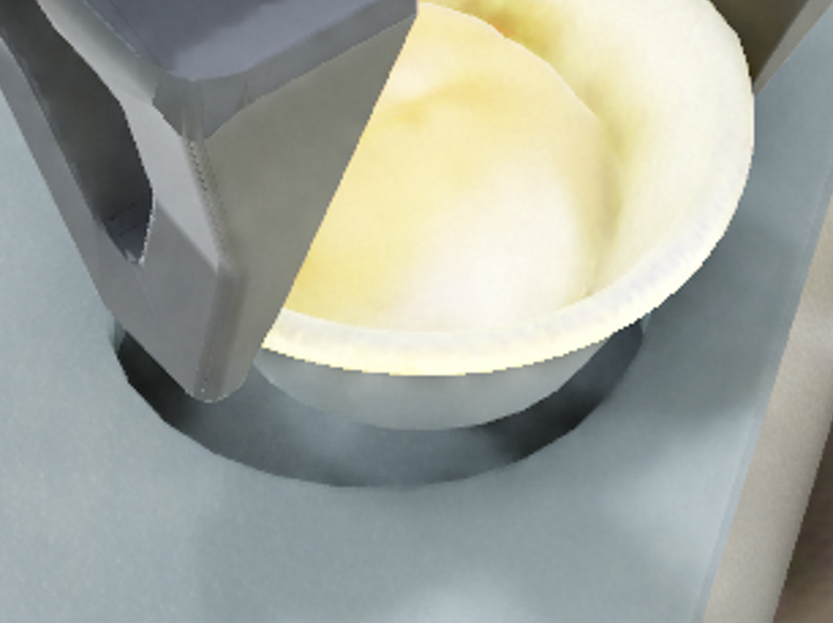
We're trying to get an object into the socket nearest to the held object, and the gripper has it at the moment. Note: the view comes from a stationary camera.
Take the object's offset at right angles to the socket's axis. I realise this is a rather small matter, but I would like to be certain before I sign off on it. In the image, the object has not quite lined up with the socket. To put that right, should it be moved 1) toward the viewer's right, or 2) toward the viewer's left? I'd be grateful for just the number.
2
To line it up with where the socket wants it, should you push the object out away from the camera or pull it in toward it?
Push out
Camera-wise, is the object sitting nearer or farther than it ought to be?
nearer
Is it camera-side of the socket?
Yes.
